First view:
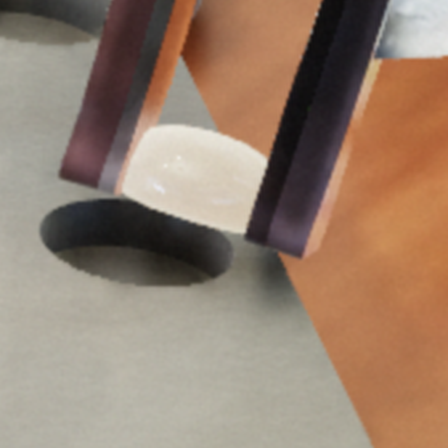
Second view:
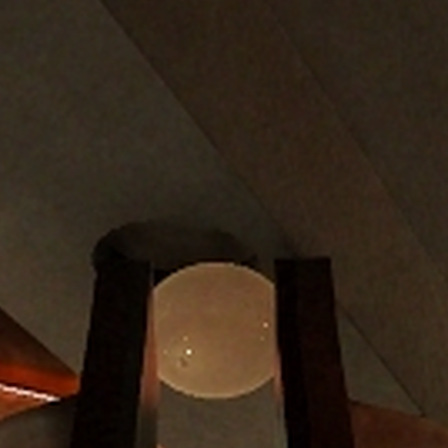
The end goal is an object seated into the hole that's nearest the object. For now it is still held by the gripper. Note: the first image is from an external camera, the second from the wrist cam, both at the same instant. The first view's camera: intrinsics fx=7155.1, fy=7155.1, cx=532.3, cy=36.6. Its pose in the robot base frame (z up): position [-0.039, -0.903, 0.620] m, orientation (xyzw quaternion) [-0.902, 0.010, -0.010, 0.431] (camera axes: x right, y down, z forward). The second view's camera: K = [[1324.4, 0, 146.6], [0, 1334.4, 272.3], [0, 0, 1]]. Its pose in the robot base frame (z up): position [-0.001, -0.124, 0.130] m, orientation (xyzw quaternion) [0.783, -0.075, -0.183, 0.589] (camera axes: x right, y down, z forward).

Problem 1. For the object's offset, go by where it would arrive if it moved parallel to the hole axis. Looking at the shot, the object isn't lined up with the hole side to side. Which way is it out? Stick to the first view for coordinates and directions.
Right
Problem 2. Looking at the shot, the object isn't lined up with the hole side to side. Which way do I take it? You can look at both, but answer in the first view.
Left
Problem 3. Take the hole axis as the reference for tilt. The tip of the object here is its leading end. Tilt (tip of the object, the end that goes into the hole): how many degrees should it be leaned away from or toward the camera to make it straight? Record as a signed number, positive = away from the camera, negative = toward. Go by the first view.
22°
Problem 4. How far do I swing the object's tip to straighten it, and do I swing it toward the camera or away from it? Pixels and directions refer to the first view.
22°, away from the camera
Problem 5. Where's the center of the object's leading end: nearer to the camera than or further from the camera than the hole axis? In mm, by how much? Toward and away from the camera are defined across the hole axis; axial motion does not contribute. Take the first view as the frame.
3 mm nearer
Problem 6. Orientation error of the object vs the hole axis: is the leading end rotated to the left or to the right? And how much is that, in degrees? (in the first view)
8 deg left
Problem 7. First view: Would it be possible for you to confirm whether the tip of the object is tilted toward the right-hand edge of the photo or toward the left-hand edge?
It is tilted toward the left-hand edge.
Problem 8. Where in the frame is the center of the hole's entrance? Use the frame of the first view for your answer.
[137, 242]
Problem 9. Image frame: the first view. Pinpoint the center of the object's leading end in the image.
[189, 218]
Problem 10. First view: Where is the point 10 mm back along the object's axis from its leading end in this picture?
[215, 134]
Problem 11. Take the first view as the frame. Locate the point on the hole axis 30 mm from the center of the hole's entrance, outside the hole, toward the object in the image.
[176, 5]
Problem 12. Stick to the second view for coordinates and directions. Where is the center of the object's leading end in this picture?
[215, 312]
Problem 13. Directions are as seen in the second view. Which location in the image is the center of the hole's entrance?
[175, 267]
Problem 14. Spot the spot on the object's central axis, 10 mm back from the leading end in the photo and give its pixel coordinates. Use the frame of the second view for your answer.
[214, 361]
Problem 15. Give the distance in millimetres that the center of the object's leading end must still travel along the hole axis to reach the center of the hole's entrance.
5 mm
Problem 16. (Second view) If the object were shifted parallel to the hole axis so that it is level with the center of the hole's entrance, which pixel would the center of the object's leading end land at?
[219, 277]
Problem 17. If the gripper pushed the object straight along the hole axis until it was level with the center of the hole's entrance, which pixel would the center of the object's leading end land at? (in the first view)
[181, 259]
